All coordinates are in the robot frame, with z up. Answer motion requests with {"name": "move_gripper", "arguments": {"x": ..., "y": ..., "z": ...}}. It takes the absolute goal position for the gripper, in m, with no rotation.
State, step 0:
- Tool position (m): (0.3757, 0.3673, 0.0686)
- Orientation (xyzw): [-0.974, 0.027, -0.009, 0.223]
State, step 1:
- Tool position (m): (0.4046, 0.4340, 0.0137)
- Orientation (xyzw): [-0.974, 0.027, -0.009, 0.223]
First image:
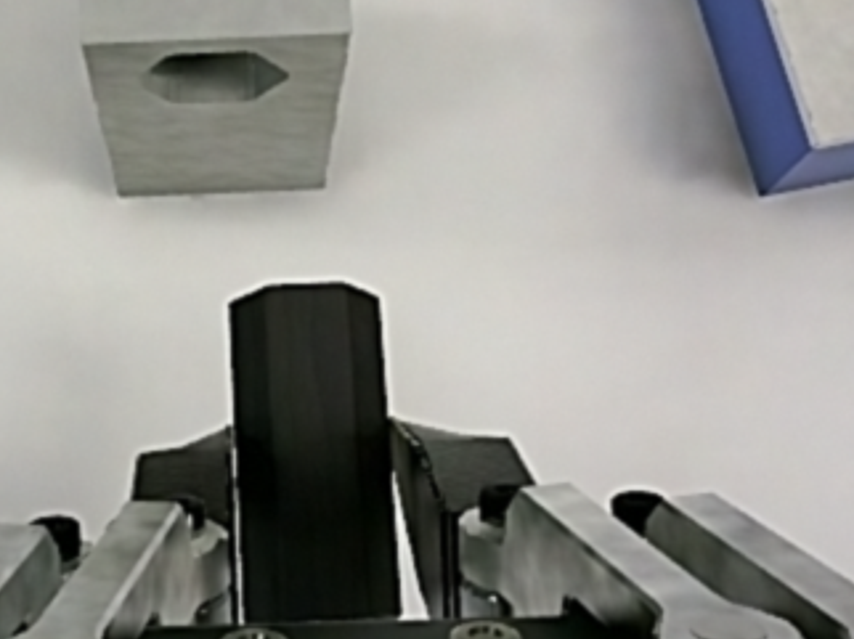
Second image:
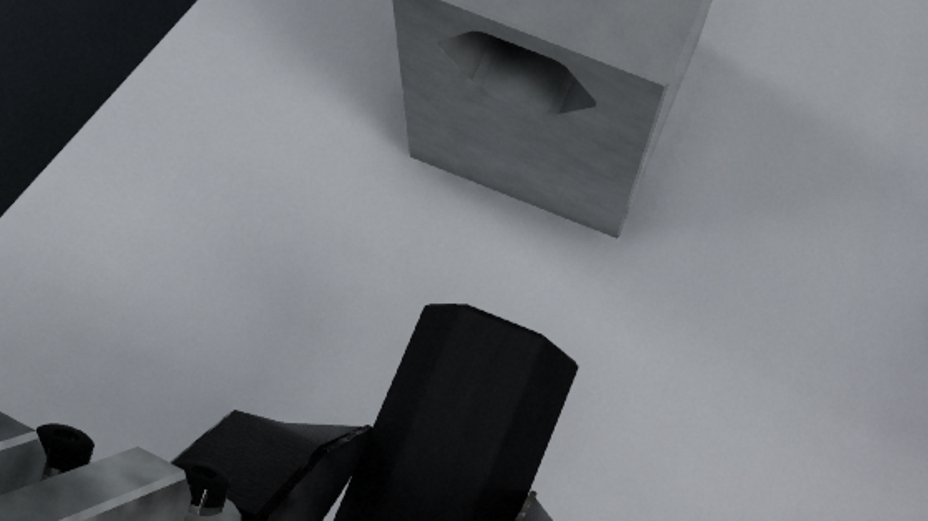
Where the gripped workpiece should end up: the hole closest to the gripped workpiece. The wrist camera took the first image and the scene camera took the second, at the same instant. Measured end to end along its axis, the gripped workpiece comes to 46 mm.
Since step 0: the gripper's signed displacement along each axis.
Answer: (0.0289, 0.0667, -0.0549)
